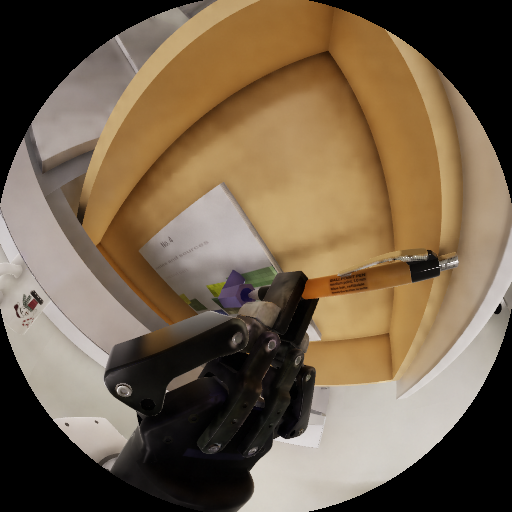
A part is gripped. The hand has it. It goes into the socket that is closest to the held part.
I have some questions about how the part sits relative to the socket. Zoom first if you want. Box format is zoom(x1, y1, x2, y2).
zoom(190, 240, 290, 340)
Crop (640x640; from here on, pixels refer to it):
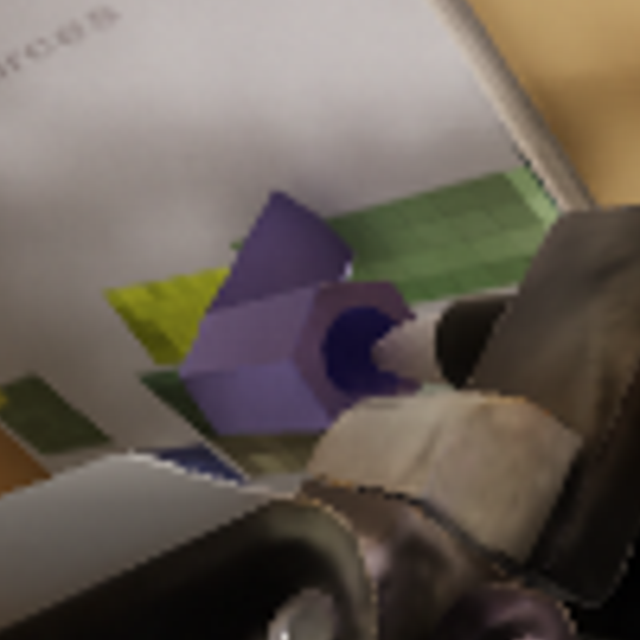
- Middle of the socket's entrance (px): [365, 353]
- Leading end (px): [382, 354]
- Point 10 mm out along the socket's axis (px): [404, 347]
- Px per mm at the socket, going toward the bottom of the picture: 7.4
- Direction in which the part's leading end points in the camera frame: [-0.64, 0.22, 0.74]
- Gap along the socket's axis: 9 mm
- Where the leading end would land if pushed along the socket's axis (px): [347, 359]
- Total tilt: 8 deg
